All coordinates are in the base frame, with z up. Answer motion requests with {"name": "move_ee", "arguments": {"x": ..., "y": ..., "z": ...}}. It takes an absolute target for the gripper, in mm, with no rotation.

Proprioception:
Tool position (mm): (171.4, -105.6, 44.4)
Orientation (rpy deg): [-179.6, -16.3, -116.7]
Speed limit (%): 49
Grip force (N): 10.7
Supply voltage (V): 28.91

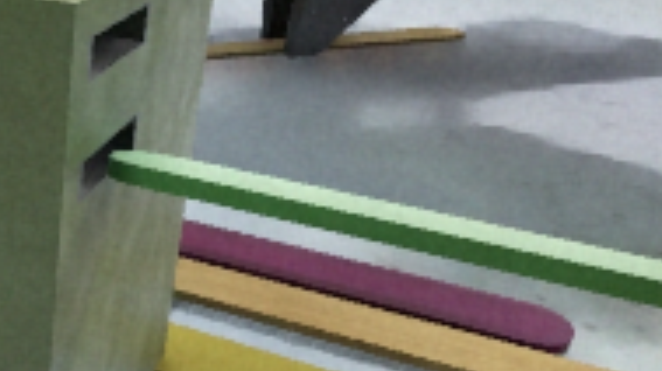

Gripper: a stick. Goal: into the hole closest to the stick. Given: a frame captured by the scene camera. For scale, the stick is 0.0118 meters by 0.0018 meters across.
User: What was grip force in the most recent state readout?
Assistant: 10.7 N

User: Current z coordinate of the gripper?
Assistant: 44.4 mm
